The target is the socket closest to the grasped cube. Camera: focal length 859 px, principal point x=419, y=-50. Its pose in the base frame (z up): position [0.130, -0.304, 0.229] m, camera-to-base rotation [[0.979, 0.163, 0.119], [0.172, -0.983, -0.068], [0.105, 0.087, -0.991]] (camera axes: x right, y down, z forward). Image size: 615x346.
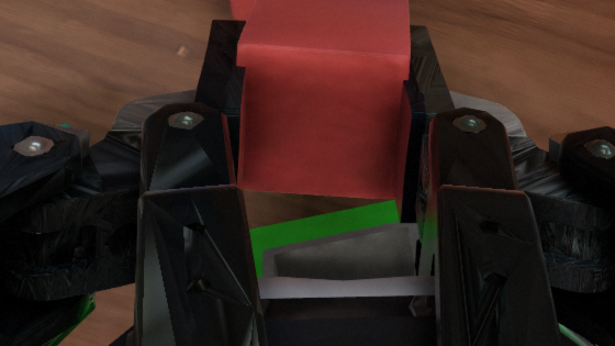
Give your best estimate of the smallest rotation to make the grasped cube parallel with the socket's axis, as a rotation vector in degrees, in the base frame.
[-1, -3, 13]
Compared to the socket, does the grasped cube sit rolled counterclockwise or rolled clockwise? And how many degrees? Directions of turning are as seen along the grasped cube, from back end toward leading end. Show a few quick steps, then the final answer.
Across its leading end, its midline runs from x=245, y=145 to x=395, y=156
Matched to the socket, that would run from x=244, y=150 to x=395, y=151
So it's rolled about 7° clockwise
=> 7° clockwise
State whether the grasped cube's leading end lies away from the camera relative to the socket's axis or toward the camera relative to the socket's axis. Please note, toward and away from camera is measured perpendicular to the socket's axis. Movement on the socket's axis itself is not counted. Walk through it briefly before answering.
Leading end at x=320, y=150, socket at x=346, y=287
Gap along the axis ≈ 30.8 mm
Pushed straight in, it lands at x=346, y=281
Its miss has a component of 5.1 px away from the camera
Scale that way ≈ 3.21 px/mm
Offset = 5.1 / 3.21 = 1.6 mm
=> Away
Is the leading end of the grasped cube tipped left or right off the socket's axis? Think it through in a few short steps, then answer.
Leading end at x=320, y=150
20 mm back along its center line: x=327, y=56
If it were straight, that would be at x=302, y=57
The difference has a component of 24.2 px right
At about 5.42 px/mm, that's 24.2 / 5.42 = 4.5 mm
Its back end leans asin(4.5 / 20) = 13° that way, so its leading end points left
=> Left
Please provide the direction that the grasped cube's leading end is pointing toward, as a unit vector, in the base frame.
[0.10, -0.97, -0.23]
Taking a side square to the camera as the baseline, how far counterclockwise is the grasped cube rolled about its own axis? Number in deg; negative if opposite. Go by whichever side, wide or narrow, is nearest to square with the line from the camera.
-3
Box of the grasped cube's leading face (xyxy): [230, 107, 395, 201]
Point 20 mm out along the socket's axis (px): x=330, y=203
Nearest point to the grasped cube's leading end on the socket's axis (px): x=320, y=155
